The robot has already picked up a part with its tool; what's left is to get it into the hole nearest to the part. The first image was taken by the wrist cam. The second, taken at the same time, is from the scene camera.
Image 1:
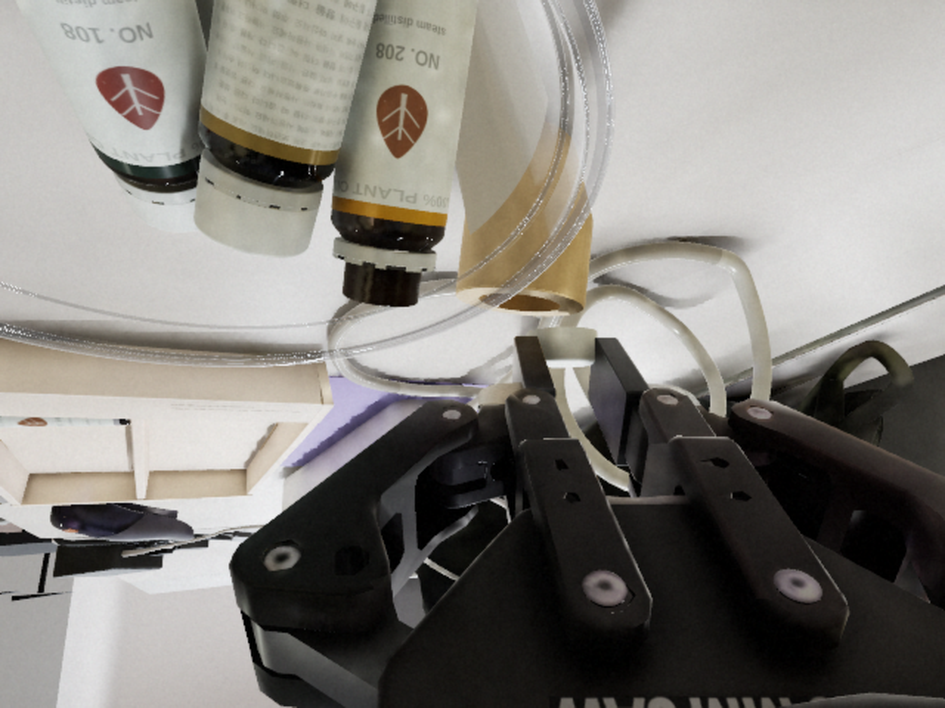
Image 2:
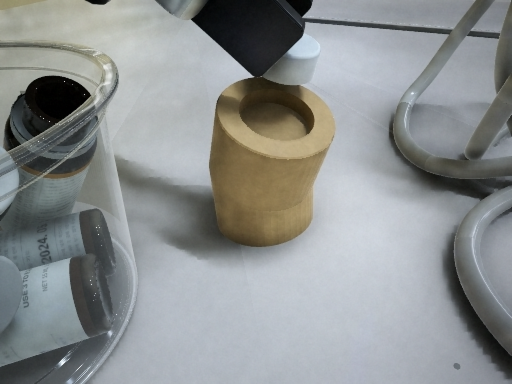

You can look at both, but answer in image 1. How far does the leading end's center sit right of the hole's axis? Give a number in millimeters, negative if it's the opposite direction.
14.2
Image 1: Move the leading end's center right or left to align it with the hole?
left
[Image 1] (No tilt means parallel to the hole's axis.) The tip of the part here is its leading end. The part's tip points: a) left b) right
a
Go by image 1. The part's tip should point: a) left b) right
b
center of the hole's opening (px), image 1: [519, 303]
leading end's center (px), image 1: [561, 332]
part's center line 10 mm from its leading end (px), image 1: [562, 364]
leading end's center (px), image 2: [282, 68]
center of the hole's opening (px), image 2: [277, 113]
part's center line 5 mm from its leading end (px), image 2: [286, 55]
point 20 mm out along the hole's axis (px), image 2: [290, 62]
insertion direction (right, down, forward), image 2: [-0.17, 0.62, 0.76]
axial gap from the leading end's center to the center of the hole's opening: 8.1 mm
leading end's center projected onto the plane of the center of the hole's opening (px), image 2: [277, 87]
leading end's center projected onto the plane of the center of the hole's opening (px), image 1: [564, 307]
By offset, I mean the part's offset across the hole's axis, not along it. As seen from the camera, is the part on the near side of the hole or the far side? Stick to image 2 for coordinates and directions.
far
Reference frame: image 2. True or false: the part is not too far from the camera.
False
